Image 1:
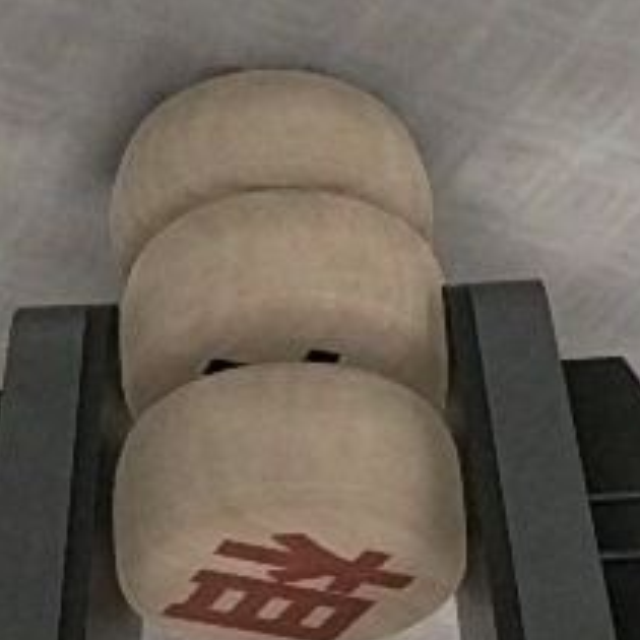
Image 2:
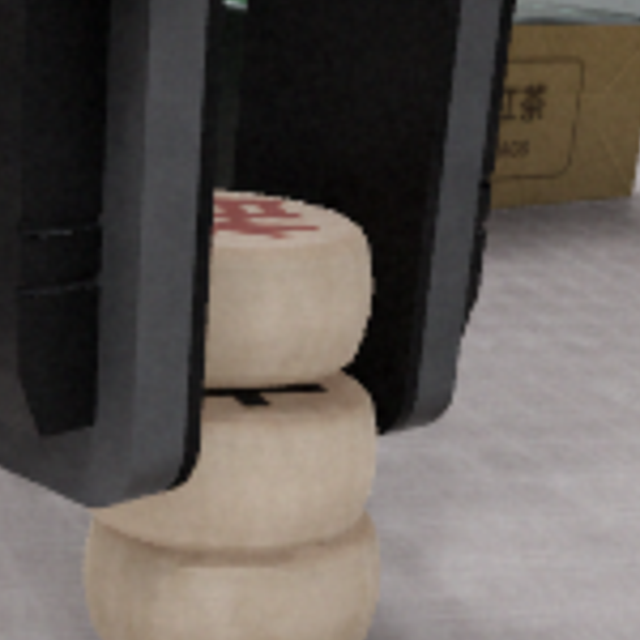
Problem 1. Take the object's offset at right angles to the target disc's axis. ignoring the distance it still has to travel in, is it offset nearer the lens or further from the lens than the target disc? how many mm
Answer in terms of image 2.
further from the lens, 2.1 mm

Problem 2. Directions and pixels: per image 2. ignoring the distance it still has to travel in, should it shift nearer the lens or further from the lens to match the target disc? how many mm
nearer the lens, 2.1 mm

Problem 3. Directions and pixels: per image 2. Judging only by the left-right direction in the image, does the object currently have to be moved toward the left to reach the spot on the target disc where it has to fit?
No

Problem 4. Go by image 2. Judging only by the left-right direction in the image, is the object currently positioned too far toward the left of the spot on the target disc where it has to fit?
Yes
